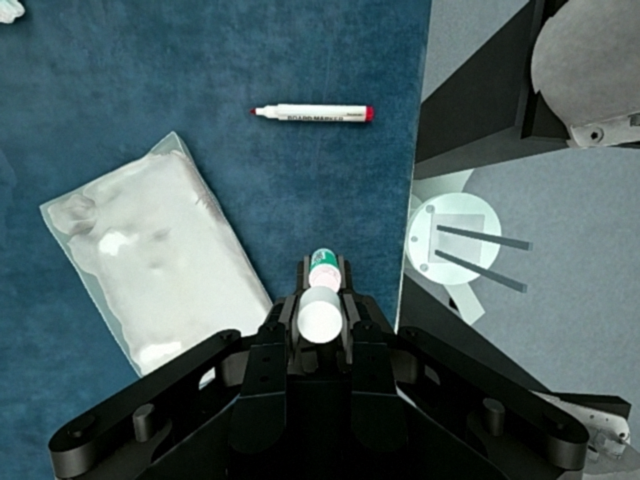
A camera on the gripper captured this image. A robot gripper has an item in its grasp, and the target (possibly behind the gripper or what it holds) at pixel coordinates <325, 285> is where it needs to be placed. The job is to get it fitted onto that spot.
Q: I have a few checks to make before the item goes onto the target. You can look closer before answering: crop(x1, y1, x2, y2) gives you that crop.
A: crop(260, 260, 360, 360)
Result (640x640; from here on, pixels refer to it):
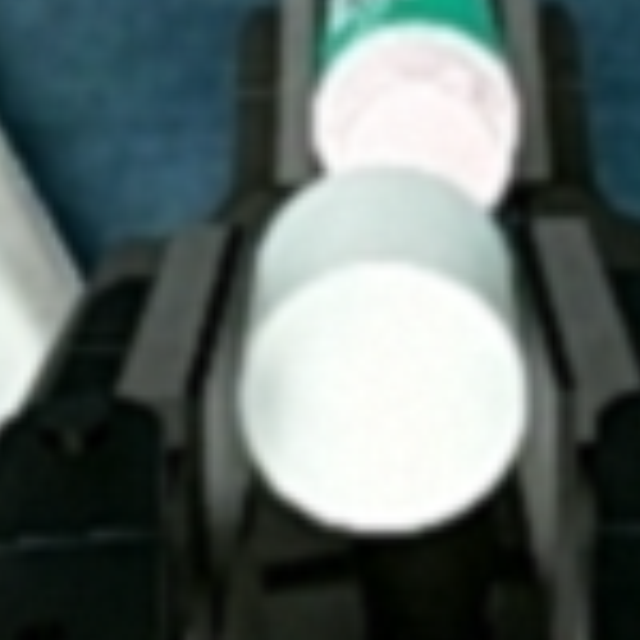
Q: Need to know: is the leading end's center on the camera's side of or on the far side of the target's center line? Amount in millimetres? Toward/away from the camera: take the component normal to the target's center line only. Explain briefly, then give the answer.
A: Leading end at (383, 285), target at (419, 164)
Gap along the axis ≈ 24.5 mm
Pushed straight on, it lands at (381, 202)
Its miss has a component of 35.0 px away from the camera
Scale that way ≈ 8.25 px/mm
Offset = 35.0 / 8.25 = 4.2 mm
Final answer: Far side, 4.2 mm
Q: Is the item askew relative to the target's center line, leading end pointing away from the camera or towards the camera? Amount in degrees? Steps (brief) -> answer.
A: If it were straight, the item would be seen about 23° from end-on
It's seen about 24° from end-on
Its rear end leans 24 - 23 = 1° away from the camera, so its leading end points towards the camera
Final answer: Towards, 1 degree
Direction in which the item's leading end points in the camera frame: [0.00, -0.17, 0.98]
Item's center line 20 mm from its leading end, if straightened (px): (386, 373)
